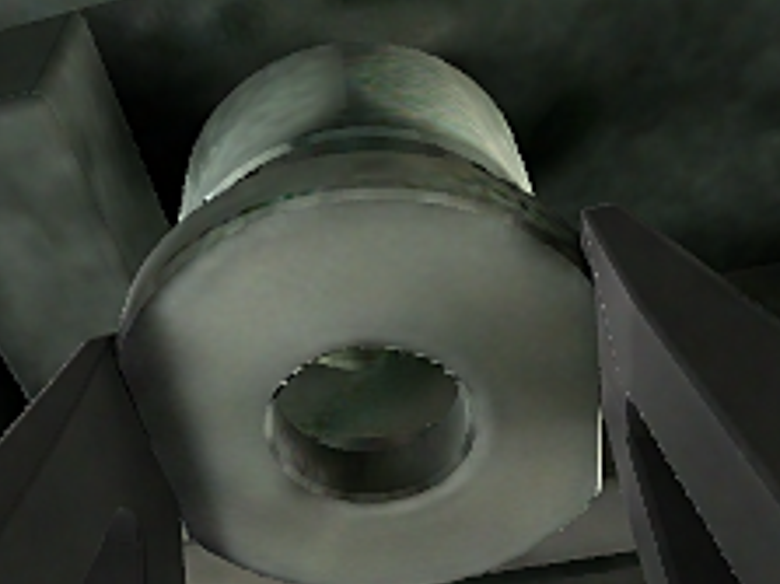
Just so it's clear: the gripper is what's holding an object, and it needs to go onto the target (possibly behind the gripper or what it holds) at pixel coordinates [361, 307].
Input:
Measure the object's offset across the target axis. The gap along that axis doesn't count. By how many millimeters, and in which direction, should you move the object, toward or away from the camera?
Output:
2 mm away from the camera

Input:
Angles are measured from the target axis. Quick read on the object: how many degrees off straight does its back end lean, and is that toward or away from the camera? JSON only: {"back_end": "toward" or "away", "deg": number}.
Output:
{"back_end": "toward", "deg": 3}

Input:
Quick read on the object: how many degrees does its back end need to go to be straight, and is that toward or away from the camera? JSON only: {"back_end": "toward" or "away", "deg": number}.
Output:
{"back_end": "away", "deg": 3}

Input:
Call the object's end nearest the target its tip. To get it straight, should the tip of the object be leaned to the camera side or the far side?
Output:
Lean it 3° to the camera side.
